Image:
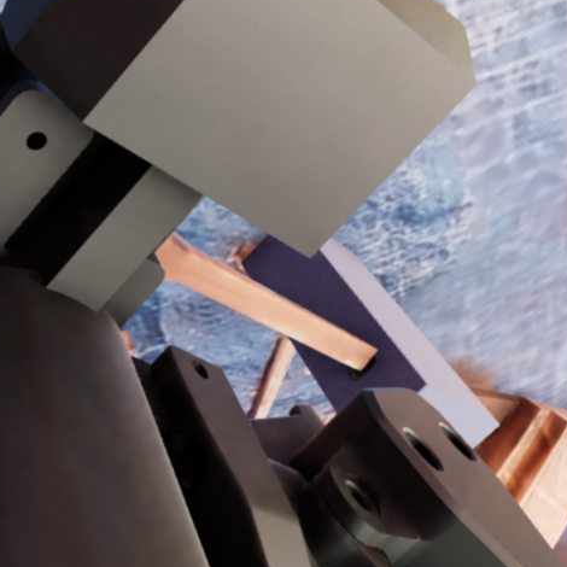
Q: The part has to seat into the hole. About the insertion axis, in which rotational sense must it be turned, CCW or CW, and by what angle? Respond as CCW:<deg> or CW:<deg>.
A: CW:6

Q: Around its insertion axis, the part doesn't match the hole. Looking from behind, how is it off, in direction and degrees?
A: Counter-clockwise by 6°

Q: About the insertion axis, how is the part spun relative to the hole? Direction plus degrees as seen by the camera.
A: CCW 6°

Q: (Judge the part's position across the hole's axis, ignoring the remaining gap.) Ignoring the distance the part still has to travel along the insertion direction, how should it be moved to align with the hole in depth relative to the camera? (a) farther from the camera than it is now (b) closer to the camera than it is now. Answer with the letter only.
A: a
